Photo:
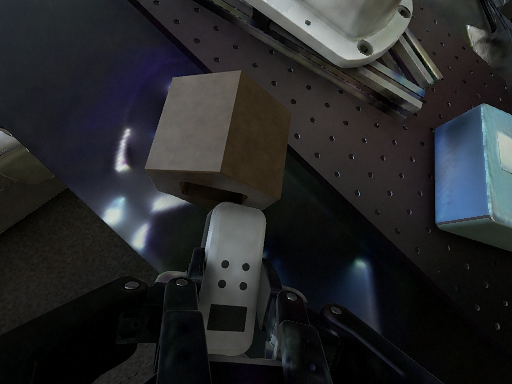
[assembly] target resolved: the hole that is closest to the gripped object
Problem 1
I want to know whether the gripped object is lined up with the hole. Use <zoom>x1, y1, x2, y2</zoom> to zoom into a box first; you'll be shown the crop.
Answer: <zoom>60, 114, 330, 384</zoom>
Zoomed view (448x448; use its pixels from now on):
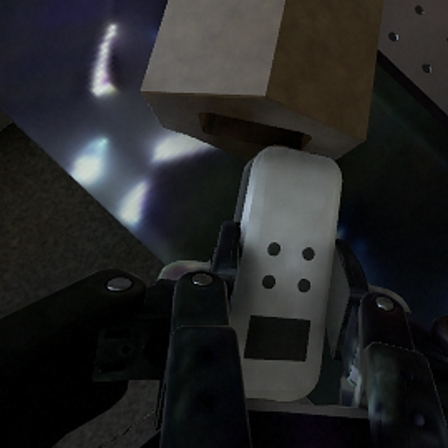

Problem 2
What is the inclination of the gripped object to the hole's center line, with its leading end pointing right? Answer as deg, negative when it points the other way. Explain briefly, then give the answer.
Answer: Leading end at (294,155)
50 mm back along its center line: (273,292)
If it were straight, that would be at (270,291)
The difference has a component of 2.9 px right
At about 2.83 px/mm, that's 2.9 / 2.83 = 1.0 mm
Its rear end leans asin(1.0 / 50) = 1° that way, so its leading end points left
Answer: -1

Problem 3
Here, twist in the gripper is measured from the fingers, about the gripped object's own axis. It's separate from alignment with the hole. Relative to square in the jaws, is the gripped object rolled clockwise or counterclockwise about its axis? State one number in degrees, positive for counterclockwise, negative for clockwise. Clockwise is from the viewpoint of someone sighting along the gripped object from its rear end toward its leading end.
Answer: -10

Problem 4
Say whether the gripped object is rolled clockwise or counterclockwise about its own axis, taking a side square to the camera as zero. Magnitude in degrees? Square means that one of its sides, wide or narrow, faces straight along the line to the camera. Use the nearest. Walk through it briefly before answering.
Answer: Across its leading end, its midline runs from (263,148) to (325,162)
Square to the camera, that would run from (262,150) to (327,160)
So it's rolled about 16° clockwise
Answer: clockwise, 16 degrees

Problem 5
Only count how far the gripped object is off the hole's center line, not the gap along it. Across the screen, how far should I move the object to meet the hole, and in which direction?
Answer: 16.2 mm to the left

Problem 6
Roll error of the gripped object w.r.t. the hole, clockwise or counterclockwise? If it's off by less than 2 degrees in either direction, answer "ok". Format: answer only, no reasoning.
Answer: clockwise

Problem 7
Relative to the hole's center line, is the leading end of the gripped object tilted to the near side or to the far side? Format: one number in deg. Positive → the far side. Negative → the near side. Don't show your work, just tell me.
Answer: 2

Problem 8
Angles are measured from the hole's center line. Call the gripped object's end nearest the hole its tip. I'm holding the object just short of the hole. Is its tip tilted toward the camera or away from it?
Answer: Away from the camera.

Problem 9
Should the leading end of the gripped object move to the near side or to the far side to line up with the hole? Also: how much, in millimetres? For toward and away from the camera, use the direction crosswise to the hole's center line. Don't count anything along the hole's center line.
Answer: Hard to tell from this view: probably between 17.0 mm to the near side and 6.0 mm to the near side. A closer look or another angle would help.

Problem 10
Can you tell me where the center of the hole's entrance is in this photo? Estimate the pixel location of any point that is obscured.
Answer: (254,134)

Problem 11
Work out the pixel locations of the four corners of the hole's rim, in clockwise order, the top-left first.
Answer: (196,109), (315,135), (298,152), (202,133)

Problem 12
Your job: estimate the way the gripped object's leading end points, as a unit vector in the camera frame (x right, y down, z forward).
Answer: [0.13, -0.94, 0.31]

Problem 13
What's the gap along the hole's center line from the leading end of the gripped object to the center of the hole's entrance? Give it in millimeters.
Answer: 2.0 mm

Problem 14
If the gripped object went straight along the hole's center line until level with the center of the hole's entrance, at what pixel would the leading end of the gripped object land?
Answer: (295,150)
